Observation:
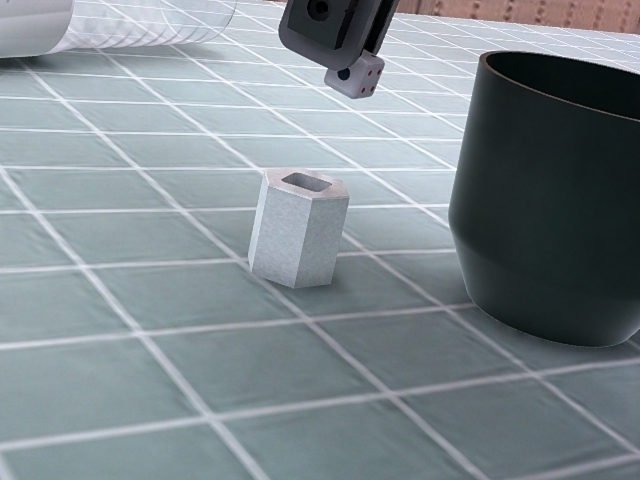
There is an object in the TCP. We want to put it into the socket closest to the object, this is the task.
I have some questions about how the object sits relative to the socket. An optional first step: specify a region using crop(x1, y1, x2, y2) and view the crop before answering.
crop(180, 20, 410, 250)
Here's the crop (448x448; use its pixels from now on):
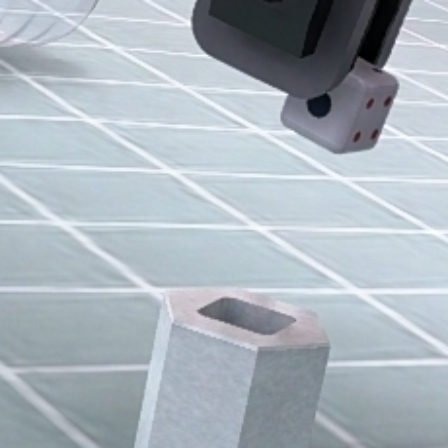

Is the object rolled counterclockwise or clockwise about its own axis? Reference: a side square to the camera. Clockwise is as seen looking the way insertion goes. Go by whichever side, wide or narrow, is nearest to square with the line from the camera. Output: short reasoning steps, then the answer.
Across its leading end, its midline runs from [293, 120] to [357, 156]
Square to the camera, that would run from [287, 123] to [362, 153]
So it's rolled about 26° clockwise
Answer: Clockwise

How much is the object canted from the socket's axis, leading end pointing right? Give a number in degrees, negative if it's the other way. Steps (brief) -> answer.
Leading end at [324, 138]
10 mm back along its center line: [350, 72]
If it were straight, that would be at [339, 68]
The difference has a component of 11.3 px right
At about 7.28 px/mm, that's 11.3 / 7.28 = 1.6 mm
Its upper end leans asin(1.6 / 10) = 9° that way, so its leading end points left
Answer: -9

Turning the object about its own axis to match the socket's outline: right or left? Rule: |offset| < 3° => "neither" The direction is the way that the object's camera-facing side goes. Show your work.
Across its leading end, its midline runs from [293, 120] to [357, 156]
Matched to the socket, that would run from [289, 121] to [360, 155]
So it's rolled about 10° left
Answer: Right

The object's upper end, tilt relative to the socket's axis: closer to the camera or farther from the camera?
Closer

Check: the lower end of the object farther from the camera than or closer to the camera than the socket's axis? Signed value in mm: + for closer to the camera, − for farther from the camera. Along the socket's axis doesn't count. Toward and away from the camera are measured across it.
+3.1

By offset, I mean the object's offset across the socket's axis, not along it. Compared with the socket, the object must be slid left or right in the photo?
Left

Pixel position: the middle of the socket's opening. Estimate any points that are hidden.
[247, 315]

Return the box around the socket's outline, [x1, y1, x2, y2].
[192, 295, 300, 337]

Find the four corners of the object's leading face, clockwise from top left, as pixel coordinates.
[272, 123], [313, 118], [376, 153], [337, 159]

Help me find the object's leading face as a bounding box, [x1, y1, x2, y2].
[272, 118, 376, 159]

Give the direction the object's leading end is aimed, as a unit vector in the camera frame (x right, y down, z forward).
[-0.34, 0.85, 0.40]

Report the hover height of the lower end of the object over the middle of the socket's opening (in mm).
28.6 mm

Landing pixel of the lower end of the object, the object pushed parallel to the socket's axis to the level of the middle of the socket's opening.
[284, 330]
